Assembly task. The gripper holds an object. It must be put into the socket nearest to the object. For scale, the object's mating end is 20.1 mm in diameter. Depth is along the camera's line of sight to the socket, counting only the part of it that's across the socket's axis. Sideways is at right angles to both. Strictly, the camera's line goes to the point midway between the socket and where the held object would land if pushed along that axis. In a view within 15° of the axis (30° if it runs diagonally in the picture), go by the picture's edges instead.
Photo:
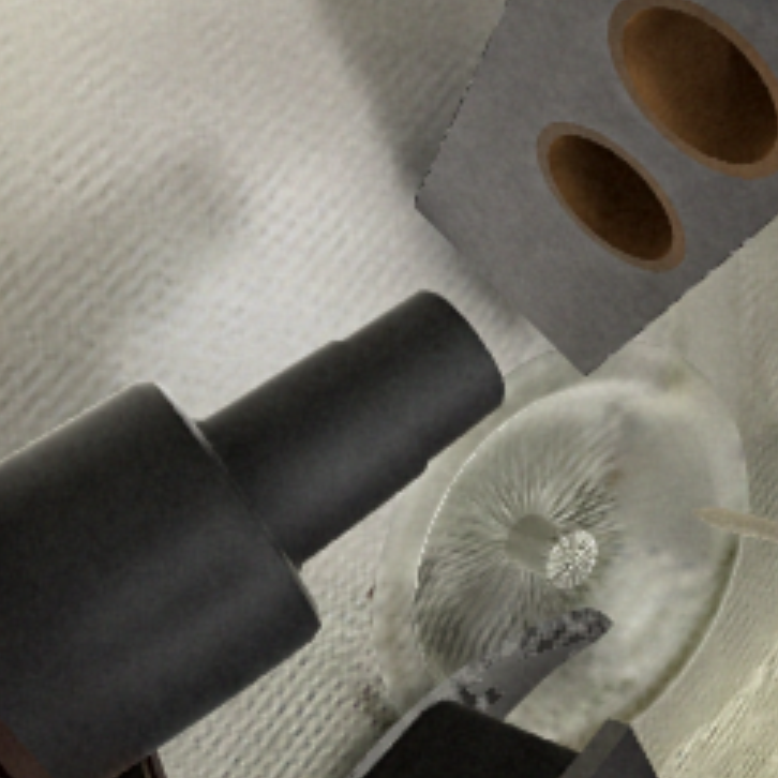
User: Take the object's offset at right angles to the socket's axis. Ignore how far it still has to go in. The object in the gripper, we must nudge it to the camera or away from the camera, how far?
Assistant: Away from the camera, 8 mm.

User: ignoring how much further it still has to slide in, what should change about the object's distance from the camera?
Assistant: make it farther

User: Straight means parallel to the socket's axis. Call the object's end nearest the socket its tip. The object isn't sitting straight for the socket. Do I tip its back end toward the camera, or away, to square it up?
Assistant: Toward

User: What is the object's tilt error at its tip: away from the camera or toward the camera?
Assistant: The tip is off by 4° toward the camera.

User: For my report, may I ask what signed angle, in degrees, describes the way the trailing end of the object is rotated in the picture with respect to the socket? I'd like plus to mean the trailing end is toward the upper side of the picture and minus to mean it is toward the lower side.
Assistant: +8°

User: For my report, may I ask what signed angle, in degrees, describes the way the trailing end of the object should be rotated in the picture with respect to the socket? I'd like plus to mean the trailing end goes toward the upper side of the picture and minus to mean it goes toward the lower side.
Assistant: -8°

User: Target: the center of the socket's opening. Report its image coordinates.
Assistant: (609, 198)

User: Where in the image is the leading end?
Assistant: (464, 344)

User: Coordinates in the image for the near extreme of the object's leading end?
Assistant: (477, 330)

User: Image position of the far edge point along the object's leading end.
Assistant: (452, 356)

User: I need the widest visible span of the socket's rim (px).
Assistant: 161 px

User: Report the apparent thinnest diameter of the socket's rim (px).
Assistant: 74 px

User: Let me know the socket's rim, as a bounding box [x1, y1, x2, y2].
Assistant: [547, 134, 672, 260]

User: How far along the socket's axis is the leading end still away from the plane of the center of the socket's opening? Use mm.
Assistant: 32 mm

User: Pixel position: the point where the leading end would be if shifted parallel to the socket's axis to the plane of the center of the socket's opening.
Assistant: (630, 178)

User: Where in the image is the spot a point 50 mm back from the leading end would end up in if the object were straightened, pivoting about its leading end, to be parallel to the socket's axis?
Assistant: (149, 628)
